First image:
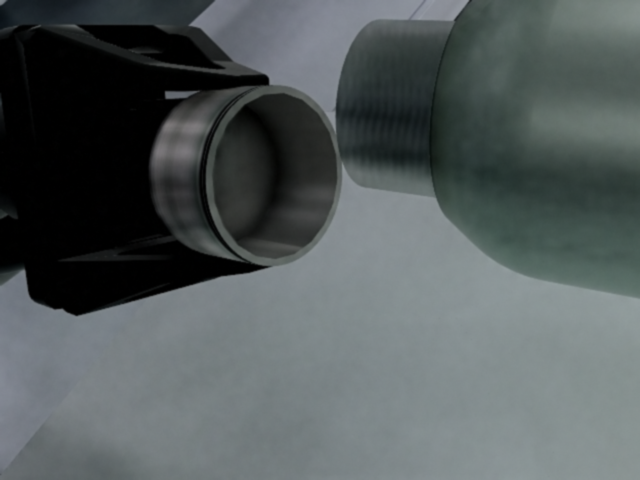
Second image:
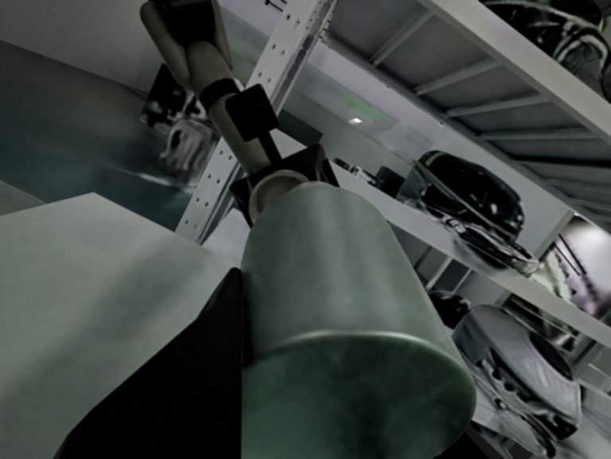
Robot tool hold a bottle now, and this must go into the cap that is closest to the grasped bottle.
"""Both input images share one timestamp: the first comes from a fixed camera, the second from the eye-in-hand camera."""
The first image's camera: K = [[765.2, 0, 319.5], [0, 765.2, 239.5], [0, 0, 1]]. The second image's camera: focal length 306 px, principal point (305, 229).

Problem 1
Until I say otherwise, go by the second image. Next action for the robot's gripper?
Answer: Swing the bottle's back end 15° toward the top of the picture, pivoting on its leading end. Shift the bottle 20 mm to the left and 3 mm toward the bottom of the picture. Then push it straight in.
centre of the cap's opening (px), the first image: (279, 176)
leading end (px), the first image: (377, 105)
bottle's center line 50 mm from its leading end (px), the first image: (578, 122)
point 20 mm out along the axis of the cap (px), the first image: (329, 180)
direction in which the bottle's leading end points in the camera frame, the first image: [-0.85, -0.16, 0.49]
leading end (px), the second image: (314, 213)
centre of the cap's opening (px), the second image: (284, 208)
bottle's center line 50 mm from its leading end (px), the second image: (320, 261)
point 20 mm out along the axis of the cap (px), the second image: (283, 213)
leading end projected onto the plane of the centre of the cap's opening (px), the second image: (311, 204)
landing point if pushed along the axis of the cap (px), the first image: (289, 106)

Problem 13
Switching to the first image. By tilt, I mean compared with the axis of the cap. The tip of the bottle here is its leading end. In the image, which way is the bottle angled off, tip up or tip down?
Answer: Tip up

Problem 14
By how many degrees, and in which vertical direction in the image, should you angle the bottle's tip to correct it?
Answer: 4° down
